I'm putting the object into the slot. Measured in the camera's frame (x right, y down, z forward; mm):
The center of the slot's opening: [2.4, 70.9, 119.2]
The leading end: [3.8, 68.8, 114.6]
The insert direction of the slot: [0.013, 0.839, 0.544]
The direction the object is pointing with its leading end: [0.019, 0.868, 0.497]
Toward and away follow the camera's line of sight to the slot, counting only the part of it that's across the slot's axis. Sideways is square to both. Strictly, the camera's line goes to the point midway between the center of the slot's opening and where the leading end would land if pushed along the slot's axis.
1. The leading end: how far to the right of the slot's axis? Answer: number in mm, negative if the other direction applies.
+2
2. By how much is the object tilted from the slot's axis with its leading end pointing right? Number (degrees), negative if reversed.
0
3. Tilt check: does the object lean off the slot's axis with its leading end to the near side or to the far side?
near side
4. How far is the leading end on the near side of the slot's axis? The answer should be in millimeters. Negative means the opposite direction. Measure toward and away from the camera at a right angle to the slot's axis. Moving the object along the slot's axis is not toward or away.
+3
